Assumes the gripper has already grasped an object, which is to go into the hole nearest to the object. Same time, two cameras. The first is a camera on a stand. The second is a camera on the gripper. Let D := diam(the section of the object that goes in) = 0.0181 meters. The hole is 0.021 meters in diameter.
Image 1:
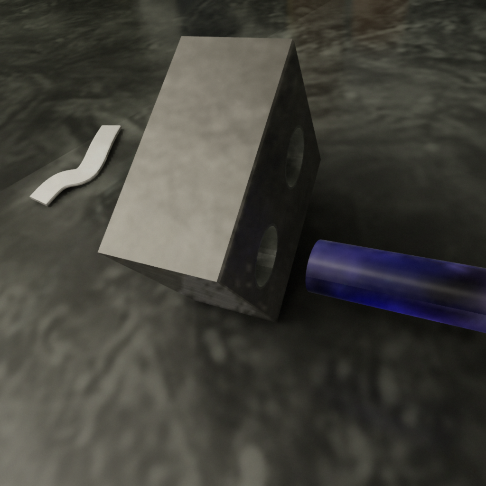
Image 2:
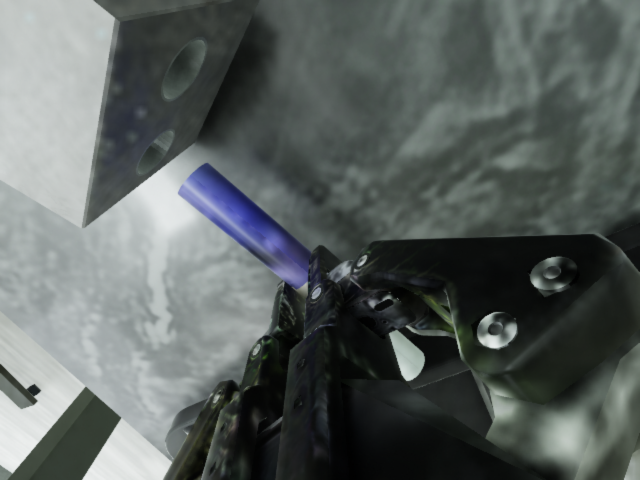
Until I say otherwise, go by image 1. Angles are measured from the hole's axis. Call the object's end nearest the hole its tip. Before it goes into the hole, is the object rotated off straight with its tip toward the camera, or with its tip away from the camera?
It's rotated with its tip away from the camera.
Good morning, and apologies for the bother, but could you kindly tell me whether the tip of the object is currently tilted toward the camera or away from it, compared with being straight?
Away
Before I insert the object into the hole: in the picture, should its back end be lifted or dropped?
Dropped
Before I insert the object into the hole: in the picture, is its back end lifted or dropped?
Lifted
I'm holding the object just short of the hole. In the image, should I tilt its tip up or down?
Up
